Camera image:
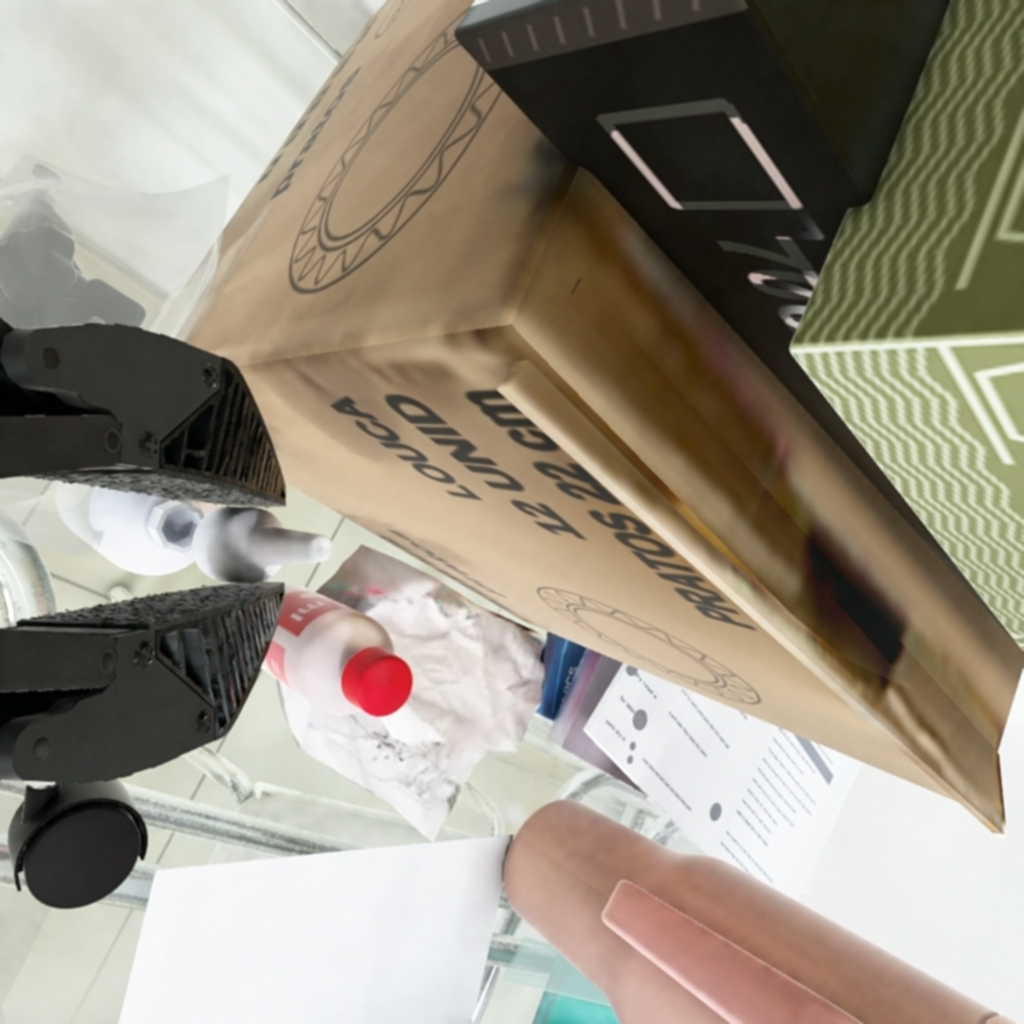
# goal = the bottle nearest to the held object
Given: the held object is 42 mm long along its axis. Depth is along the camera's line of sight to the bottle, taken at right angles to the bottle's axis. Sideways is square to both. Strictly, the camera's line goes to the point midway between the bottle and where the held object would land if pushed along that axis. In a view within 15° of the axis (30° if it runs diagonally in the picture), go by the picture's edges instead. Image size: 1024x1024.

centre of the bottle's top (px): (183, 528)
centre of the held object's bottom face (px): (227, 544)
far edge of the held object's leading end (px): (258, 558)
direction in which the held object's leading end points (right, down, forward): [-0.75, 0.01, 0.66]
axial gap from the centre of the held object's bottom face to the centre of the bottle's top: 33.9 mm
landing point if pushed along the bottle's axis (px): (191, 529)
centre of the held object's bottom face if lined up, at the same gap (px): (218, 543)

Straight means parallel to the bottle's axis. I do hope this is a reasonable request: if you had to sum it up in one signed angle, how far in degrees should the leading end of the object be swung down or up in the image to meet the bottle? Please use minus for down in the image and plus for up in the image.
+10°

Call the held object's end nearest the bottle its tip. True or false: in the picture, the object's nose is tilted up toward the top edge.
False

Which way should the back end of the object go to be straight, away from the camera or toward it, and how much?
Toward the camera, 7 degrees.

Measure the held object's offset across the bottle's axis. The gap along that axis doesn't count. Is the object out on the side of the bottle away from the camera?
Yes

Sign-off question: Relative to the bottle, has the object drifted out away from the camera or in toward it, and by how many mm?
Out away from the camera, 2.1 mm
